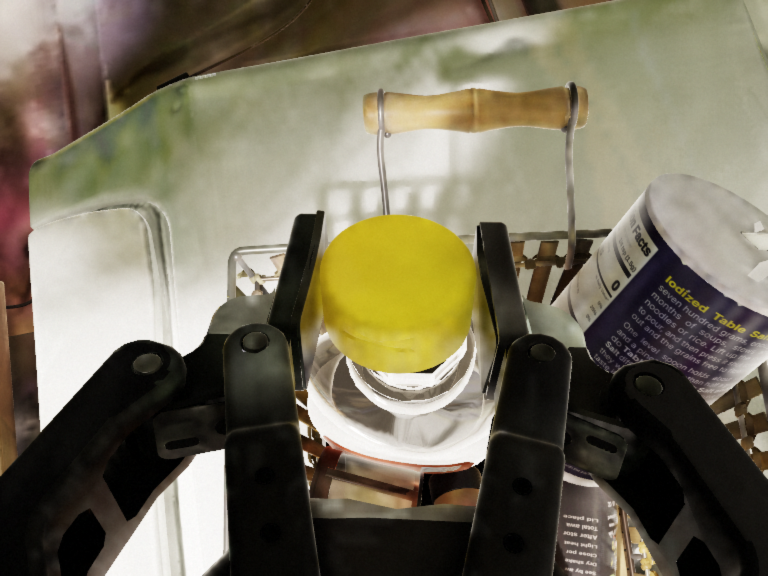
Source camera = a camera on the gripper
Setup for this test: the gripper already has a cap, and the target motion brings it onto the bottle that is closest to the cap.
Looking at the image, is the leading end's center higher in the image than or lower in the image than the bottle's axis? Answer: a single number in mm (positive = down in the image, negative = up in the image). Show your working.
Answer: Leading end at (397, 312), bottle at (412, 324)
Gap along the axis ≈ 11.5 mm
Pushed straight on, it lands at (396, 324)
Its miss has a component of 0.6 px up in the image
Scale that way ≈ 3.91 px/mm
Offset = 0.6 / 3.91 = 0.2 mm
=> -0.2
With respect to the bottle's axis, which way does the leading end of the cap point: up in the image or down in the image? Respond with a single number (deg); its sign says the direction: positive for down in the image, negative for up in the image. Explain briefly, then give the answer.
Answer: Leading end at (397, 312)
10 mm back along its center line: (397, 284)
If it were straight, that would be at (397, 301)
The difference has a component of 18.3 px up in the image
At about 4.36 px/mm, that's 18.3 / 4.36 = 4.2 mm
Its top leans asin(4.2 / 10) = 25° that way, so its leading end points down in the image
=> +25
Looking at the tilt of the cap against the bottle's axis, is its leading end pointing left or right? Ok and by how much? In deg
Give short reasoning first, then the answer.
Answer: Leading end at (397, 312)
10 mm back along its center line: (397, 284)
If it were straight, that would be at (397, 301)
The difference has a component of 0.4 px right
At about 4.52 px/mm, that's 0.4 / 4.52 = 0.1 mm
Its top leans asin(0.1 / 10) = 1° that way, so its leading end points left
=> 1° left
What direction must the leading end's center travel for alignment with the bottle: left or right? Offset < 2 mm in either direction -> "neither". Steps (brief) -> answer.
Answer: Leading end at (397, 312), bottle at (412, 324)
Gap along the axis ≈ 11.5 mm
Pushed straight on, it lands at (396, 324)
Its miss has a component of 15.9 px left
Scale that way ≈ 4.01 px/mm
Offset = 15.9 / 4.01 = 4.0 mm
=> right
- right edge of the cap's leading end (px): (471, 313)
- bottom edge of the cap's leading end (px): (398, 374)
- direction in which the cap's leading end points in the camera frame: [0.00, 0.66, 0.76]
